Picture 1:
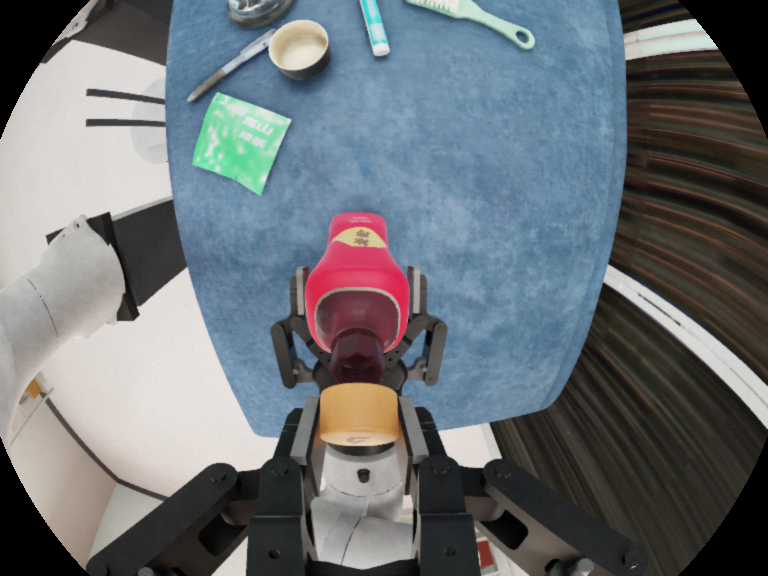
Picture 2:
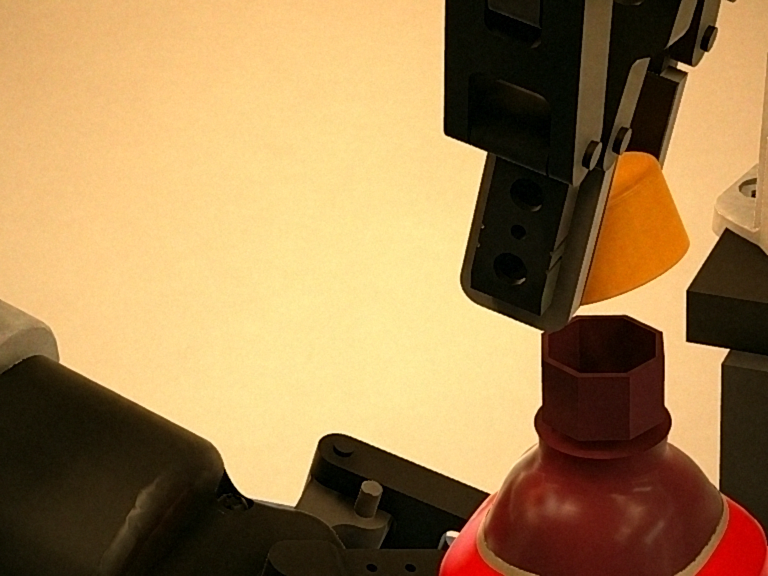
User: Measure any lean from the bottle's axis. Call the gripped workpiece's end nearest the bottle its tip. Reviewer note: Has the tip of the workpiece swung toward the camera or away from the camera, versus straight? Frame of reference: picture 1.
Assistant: The tip has swung 22° toward the camera.

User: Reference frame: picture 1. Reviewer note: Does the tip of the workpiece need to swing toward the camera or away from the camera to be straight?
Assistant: The tip needs to swing 22° away from the camera.

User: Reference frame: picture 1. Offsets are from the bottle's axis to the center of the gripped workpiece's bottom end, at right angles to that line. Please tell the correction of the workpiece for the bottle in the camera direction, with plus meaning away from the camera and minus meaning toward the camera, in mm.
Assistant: +2.5 mm

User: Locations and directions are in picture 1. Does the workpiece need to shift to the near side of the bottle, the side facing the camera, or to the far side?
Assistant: far
